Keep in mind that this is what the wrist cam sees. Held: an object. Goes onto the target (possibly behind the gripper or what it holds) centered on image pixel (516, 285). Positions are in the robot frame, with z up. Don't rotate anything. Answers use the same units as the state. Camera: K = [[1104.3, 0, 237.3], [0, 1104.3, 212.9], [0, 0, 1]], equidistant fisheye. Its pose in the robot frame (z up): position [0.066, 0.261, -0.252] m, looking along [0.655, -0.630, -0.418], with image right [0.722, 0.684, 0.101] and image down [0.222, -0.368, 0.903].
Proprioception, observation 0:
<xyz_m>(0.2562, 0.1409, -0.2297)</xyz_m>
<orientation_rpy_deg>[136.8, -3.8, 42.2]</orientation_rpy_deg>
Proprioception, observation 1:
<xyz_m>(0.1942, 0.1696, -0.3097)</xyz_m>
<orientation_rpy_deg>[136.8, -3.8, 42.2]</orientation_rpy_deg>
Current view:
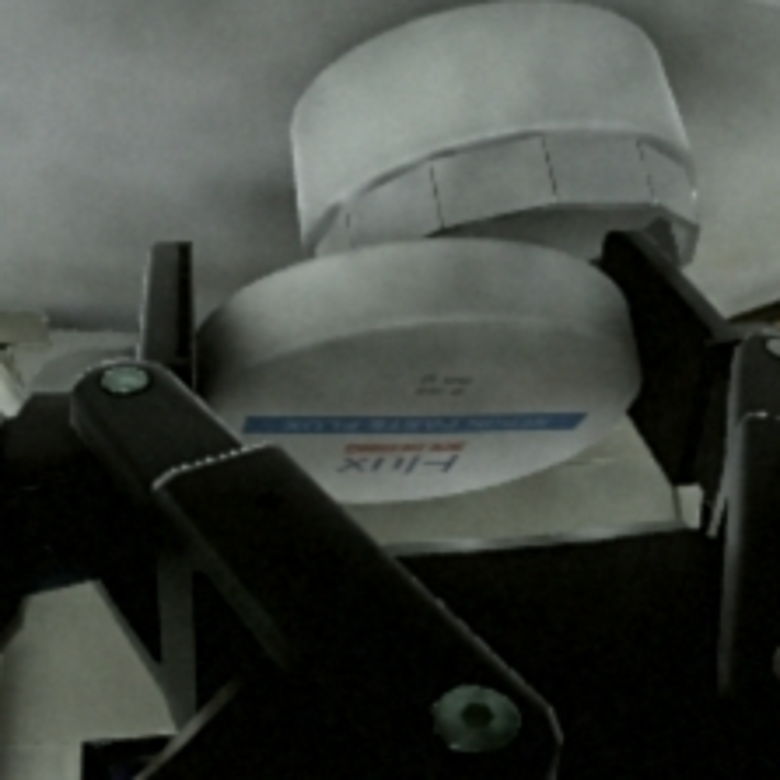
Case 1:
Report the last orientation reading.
[136.8, -3.8, 42.2]
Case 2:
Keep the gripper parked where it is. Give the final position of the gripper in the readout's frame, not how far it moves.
(0.1942, 0.1696, -0.3097)
